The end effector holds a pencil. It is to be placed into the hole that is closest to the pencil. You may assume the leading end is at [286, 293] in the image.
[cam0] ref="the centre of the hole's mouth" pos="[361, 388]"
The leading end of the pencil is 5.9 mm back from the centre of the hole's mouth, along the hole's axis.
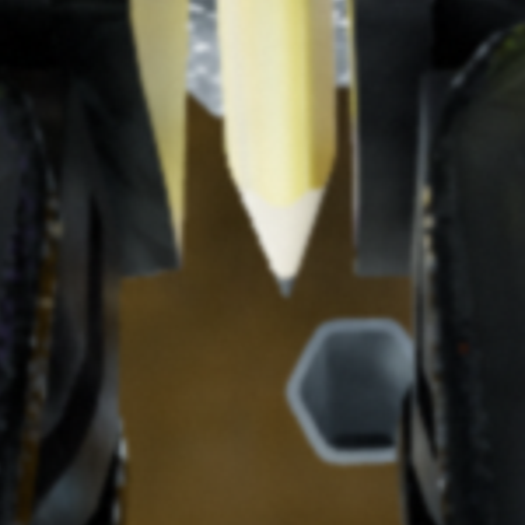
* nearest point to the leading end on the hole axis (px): [360, 351]

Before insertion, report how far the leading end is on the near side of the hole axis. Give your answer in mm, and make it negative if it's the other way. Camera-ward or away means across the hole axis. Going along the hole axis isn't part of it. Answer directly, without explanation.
-4.4

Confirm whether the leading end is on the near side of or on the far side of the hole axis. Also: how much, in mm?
4.4 mm to the far side
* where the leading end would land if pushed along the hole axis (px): [289, 331]
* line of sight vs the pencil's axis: 32 degrees

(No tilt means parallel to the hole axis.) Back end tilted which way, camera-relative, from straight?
Away from the camera.
